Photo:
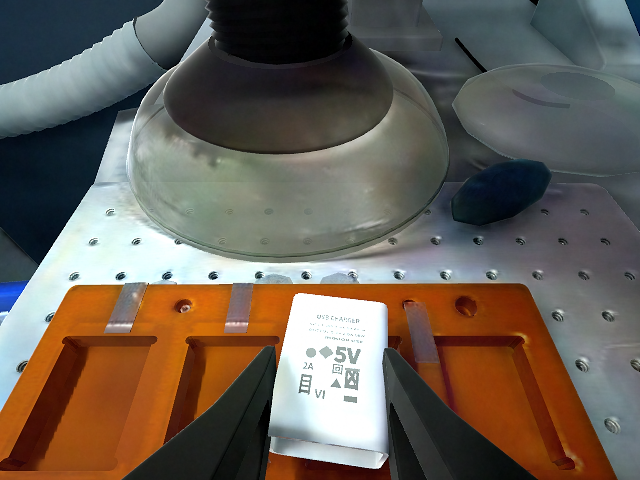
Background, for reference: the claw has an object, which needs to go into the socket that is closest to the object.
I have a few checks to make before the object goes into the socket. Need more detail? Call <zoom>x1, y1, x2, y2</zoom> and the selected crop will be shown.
<zoom>190, 140, 530, 480</zoom>
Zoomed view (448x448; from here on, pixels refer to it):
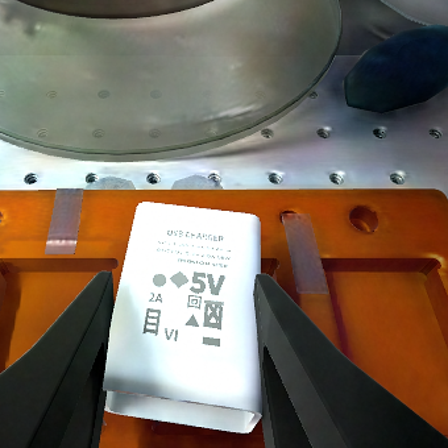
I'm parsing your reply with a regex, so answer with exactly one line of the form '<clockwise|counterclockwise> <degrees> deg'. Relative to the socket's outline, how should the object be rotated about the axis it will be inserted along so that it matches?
counterclockwise 8 deg
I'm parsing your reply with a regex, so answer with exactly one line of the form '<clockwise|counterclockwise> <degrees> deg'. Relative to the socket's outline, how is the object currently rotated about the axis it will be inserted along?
clockwise 8 deg
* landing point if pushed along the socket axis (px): (185, 334)
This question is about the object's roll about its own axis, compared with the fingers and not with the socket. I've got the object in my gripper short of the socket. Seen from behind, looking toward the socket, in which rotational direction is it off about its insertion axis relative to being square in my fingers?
Clockwise
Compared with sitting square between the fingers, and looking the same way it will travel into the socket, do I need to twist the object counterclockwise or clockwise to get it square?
counterclockwise
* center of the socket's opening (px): (222, 336)
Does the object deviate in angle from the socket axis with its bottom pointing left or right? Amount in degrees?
0 degrees
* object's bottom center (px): (186, 324)
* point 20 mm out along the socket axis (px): (229, 309)
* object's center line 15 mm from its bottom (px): (188, 302)
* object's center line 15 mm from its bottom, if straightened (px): (188, 303)
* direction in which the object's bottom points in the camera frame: [-0.01, 0.66, 0.75]
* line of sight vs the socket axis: 18 degrees
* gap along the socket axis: 8 mm
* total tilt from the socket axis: 1 degree
